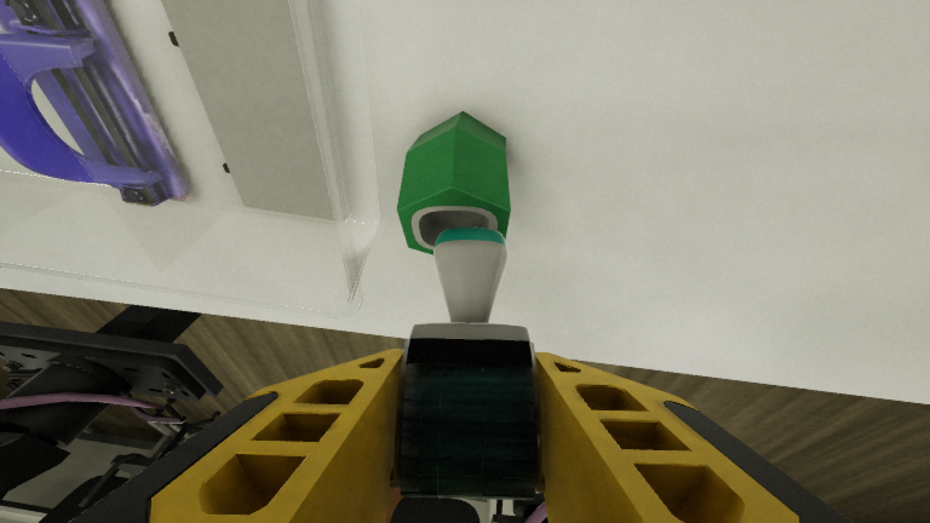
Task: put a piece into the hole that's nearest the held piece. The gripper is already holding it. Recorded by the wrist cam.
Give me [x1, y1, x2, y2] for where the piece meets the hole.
[190, 13, 700, 523]
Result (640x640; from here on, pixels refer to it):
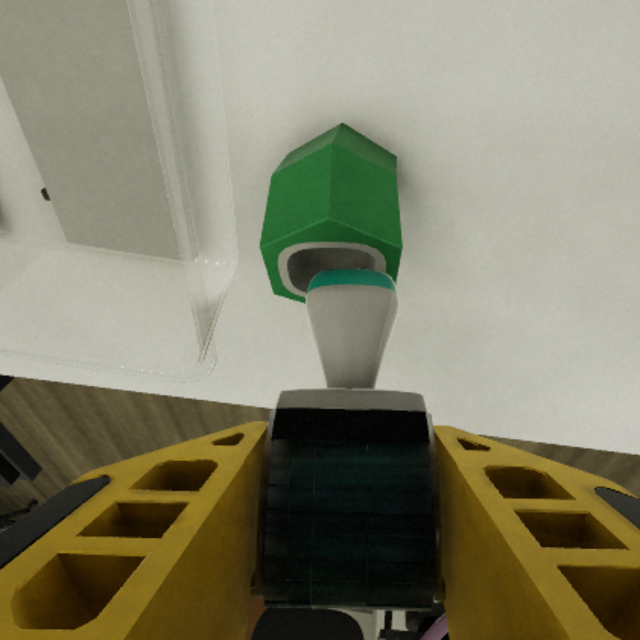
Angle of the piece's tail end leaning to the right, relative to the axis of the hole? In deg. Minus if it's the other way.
-0.6
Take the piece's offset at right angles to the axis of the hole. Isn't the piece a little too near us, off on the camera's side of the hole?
Yes
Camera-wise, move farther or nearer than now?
Farther
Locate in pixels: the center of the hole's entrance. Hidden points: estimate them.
(332, 273)
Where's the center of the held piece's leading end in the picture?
(352, 283)
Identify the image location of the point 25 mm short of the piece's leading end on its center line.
(351, 356)
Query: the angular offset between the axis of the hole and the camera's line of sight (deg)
52.8
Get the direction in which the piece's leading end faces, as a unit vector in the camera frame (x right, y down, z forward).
[0.02, -0.84, 0.53]
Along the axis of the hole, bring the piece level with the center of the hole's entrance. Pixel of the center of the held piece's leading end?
(352, 270)
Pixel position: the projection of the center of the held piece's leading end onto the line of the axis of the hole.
(331, 286)
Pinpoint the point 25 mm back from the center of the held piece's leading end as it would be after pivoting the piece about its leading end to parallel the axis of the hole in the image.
(352, 356)
